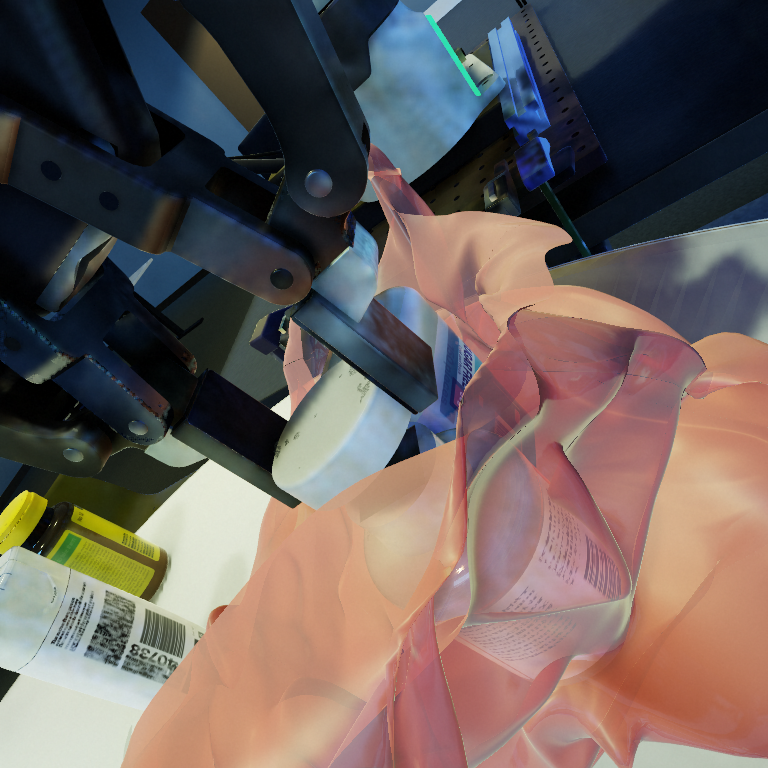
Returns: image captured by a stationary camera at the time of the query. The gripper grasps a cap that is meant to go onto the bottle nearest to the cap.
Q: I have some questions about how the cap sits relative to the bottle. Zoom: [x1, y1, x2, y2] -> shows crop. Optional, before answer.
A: [260, 350, 480, 570]
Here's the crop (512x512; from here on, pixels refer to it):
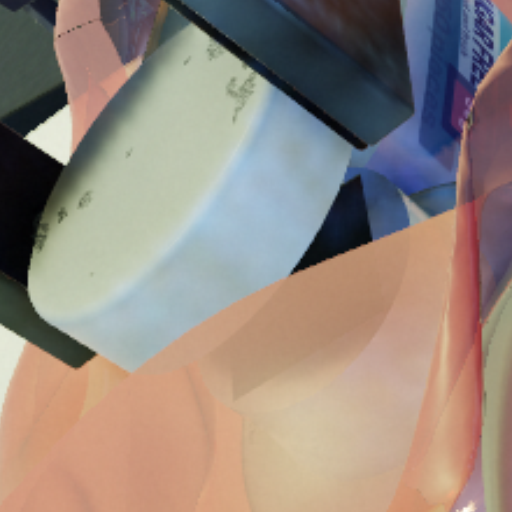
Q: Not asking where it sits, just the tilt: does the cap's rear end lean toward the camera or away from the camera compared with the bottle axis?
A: Away
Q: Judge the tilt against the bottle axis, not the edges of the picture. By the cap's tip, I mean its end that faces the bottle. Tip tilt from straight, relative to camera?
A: 7° toward the camera.
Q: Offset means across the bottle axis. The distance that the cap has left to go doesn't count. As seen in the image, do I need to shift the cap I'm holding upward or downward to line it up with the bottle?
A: downward
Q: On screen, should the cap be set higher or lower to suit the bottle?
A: lower
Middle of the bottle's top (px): (298, 283)
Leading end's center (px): (224, 208)
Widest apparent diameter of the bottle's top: 279 px
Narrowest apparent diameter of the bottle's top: 167 px
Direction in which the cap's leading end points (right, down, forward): [0.71, 0.57, 0.41]
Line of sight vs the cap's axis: 64 degrees
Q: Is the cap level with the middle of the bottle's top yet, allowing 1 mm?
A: No
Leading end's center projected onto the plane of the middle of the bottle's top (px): (305, 271)
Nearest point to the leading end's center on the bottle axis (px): (217, 221)
